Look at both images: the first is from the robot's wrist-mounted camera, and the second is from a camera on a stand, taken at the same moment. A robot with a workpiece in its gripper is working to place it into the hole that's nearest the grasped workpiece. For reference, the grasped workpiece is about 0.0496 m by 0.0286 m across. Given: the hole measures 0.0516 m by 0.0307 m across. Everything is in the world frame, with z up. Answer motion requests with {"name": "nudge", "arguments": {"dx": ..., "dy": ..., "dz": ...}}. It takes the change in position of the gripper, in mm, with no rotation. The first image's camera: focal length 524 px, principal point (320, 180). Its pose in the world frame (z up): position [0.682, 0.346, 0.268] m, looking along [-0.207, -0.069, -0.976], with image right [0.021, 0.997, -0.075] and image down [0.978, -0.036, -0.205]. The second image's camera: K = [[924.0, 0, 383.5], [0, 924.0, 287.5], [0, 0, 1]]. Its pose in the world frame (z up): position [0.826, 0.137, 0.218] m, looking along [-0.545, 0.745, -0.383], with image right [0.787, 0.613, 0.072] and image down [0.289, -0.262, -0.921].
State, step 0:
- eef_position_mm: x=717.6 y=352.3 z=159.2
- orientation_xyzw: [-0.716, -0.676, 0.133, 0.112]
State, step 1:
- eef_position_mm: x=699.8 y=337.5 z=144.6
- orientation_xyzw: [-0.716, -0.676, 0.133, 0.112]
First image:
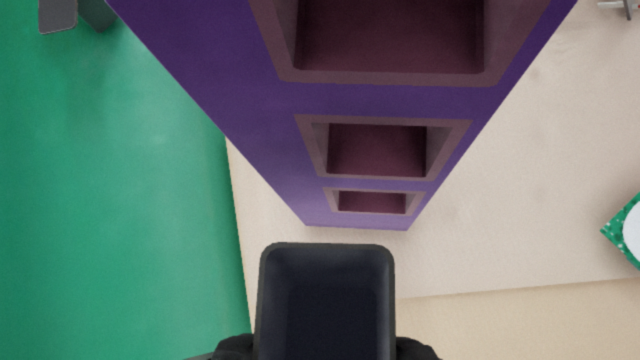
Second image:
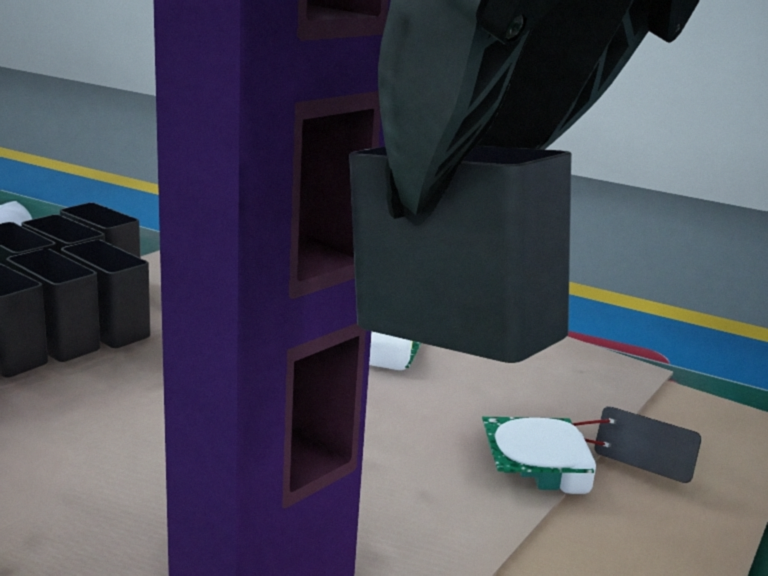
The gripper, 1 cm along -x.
{"name": "nudge", "arguments": {"dx": -10.0, "dy": 0.0, "dz": 0.0}}
